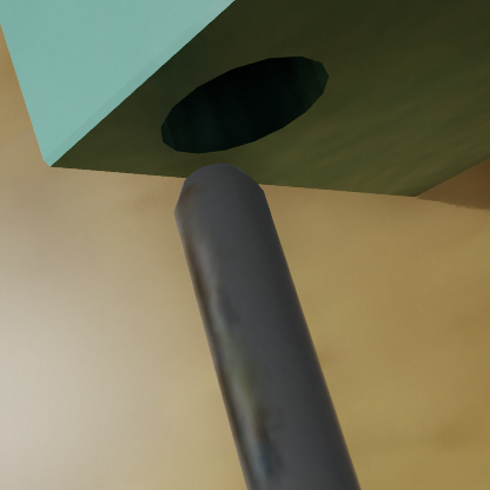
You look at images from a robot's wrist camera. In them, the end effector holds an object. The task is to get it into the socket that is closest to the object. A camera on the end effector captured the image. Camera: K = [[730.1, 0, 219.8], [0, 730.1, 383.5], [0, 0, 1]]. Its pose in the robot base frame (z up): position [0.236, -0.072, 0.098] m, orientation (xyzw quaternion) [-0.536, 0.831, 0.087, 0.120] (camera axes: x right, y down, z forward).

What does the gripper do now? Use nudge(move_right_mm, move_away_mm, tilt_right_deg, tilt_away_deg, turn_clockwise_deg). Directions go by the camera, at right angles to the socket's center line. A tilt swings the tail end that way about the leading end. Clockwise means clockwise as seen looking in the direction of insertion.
nudge(4.0, -3.8, 1, 16, 0)
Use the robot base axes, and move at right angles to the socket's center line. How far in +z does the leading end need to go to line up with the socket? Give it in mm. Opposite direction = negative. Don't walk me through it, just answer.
3
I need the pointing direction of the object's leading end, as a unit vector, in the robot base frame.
[0.96, -0.06, -0.28]
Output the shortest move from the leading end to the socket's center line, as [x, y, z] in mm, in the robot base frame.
[-0.4, -4.6, 3.0]
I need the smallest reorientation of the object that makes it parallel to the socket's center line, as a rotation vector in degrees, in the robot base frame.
[-2, -16, -2]
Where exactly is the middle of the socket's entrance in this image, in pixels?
[244, 109]
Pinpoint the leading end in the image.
[212, 184]
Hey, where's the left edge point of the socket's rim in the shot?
[161, 141]
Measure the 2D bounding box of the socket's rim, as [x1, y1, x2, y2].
[160, 56, 327, 152]
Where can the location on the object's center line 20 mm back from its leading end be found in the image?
[282, 421]
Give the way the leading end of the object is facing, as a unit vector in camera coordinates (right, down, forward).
[-0.24, -0.90, 0.35]
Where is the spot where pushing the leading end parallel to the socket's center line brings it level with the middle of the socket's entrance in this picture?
[200, 148]
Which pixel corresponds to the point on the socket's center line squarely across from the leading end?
[257, 148]
